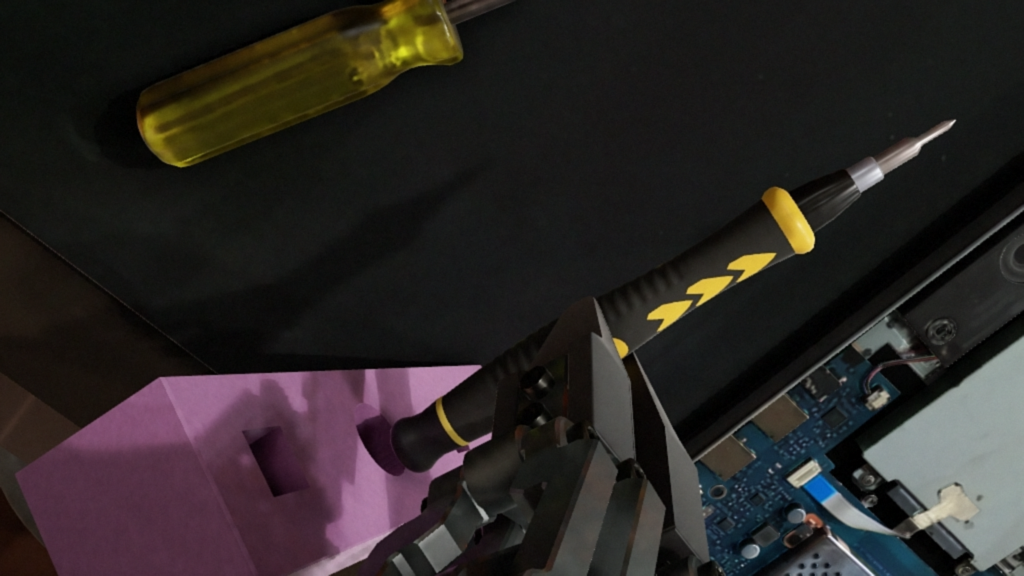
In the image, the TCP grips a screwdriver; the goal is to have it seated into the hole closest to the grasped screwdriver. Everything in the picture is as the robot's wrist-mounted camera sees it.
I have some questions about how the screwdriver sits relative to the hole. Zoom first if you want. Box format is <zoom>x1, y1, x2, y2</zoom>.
<zoom>310, 340, 540, 570</zoom>
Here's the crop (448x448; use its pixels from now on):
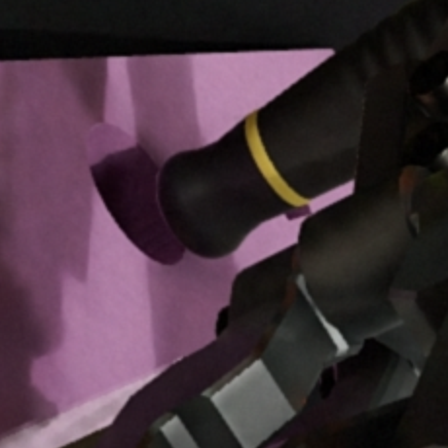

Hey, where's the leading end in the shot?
(180, 217)

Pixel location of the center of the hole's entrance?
(137, 193)

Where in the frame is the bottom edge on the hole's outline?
(178, 262)

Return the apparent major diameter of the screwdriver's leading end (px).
106 px

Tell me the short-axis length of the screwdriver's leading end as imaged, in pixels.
43 px

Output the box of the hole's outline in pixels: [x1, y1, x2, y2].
[86, 122, 185, 265]

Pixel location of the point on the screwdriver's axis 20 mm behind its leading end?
(322, 131)

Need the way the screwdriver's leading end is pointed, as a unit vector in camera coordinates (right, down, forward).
[-0.82, 0.52, 0.23]

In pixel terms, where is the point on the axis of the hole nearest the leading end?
(145, 188)

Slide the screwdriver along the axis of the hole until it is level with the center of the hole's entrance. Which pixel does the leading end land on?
(172, 222)

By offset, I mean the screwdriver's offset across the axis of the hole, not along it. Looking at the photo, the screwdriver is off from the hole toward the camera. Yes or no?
No

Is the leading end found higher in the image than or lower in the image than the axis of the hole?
Lower

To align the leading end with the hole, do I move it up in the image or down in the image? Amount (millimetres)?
Up, 4.9 mm

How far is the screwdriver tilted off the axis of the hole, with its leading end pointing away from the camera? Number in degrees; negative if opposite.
0.9
